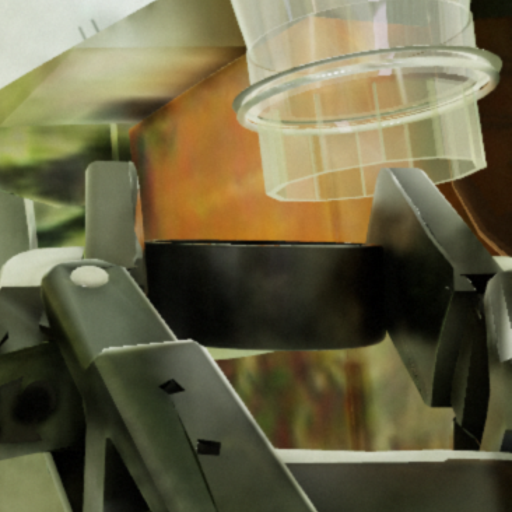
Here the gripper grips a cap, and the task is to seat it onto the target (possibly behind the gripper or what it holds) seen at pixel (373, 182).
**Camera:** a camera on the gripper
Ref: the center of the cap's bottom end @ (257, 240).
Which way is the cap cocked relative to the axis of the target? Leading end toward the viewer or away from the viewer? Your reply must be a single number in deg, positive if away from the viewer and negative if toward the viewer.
-8
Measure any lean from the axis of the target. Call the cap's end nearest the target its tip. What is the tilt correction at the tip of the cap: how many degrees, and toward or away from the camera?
8° away from the camera
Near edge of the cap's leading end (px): (248, 244)
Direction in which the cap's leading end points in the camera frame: [0.00, -1.00, -0.04]
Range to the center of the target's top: 16.6 cm
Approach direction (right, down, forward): [-0.08, -0.99, 0.13]
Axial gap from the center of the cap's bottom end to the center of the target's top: 7.3 mm
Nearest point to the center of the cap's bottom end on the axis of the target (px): (379, 228)
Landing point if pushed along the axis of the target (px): (253, 196)
